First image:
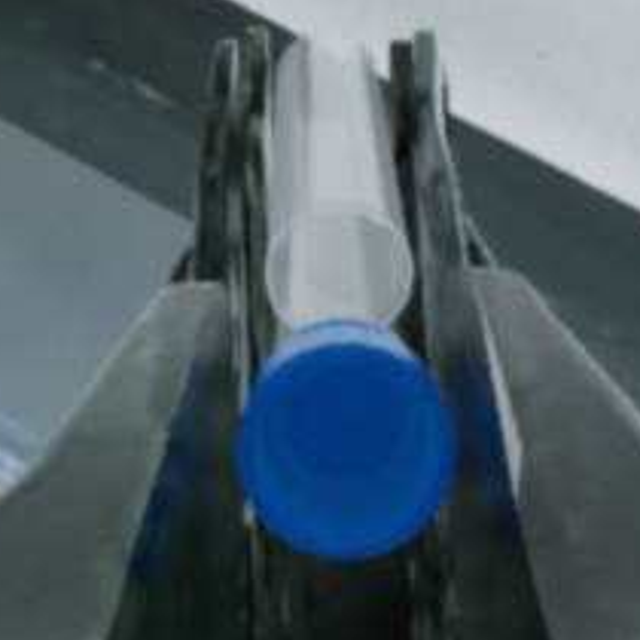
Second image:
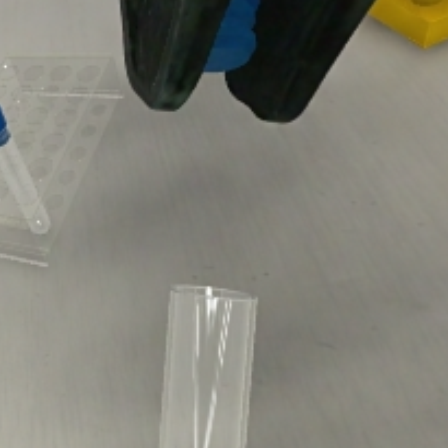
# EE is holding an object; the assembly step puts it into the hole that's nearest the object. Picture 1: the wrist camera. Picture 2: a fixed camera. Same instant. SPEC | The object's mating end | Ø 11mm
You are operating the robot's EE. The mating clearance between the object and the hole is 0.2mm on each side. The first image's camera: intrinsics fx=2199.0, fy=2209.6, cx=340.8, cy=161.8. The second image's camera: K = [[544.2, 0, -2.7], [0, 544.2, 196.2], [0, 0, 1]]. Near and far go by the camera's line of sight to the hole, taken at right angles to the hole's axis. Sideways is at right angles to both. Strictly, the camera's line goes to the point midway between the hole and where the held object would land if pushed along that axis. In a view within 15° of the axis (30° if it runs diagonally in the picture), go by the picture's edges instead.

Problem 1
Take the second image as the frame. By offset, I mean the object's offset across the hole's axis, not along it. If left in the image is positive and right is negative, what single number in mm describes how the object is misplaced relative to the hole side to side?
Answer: +2 mm

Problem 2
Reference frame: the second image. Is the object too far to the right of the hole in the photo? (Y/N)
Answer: N

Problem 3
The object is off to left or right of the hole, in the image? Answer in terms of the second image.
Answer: Left

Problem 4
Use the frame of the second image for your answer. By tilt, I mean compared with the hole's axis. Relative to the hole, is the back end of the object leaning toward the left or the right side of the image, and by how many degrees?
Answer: Toward the left side, 5 degrees

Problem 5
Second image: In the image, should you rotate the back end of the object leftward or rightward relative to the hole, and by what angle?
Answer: Rightward, 5°

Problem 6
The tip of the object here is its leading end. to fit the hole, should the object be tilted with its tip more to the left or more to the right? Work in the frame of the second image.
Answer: left

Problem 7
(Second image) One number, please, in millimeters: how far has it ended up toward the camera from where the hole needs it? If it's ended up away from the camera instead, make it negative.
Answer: -2 mm

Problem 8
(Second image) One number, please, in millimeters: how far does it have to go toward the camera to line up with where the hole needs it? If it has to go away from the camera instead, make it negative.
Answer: +2 mm

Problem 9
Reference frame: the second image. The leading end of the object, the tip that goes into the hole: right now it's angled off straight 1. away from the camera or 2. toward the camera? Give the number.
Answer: 2

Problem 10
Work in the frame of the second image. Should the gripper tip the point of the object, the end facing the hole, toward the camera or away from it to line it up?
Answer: Away from it
